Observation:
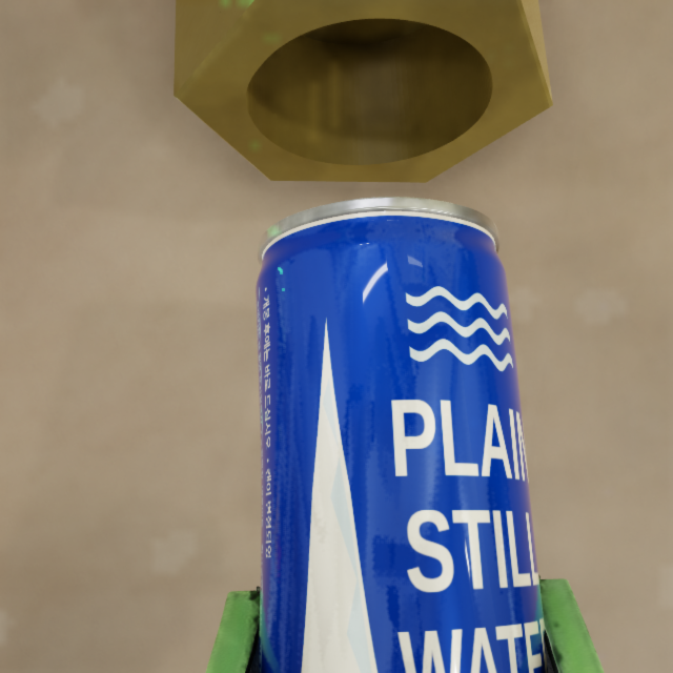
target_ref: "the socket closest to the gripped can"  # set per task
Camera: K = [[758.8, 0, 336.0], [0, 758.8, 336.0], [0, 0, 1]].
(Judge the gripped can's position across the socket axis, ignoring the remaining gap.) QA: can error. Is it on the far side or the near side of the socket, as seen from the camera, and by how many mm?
Far side, 3.8 mm
